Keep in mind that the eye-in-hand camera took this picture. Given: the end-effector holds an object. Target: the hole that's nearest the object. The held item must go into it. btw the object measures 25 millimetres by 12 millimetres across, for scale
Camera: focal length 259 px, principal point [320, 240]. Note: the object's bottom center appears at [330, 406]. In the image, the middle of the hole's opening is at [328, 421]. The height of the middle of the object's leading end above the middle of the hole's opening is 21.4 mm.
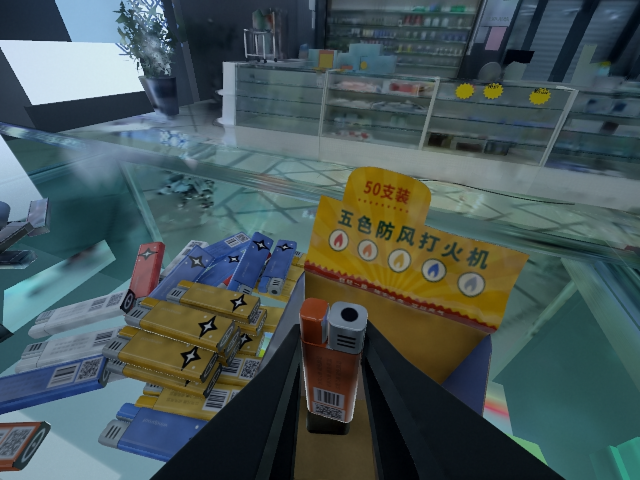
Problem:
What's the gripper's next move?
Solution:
Tilt the object's back end 4° right, pivoting on its bottom. Roll it 13° counterclockwise, as seen from its back end. Then guide it straight in.
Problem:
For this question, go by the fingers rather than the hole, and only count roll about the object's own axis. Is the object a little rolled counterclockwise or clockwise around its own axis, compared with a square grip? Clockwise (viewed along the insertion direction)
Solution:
Clockwise
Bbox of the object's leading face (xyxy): [305, 388, 355, 424]
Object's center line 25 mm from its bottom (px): [331, 384]
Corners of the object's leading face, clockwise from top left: [312, 388], [355, 400], [351, 424], [305, 411]
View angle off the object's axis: 21°
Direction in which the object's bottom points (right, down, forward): [0.02, 0.80, 0.60]
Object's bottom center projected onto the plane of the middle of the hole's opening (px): [328, 420]
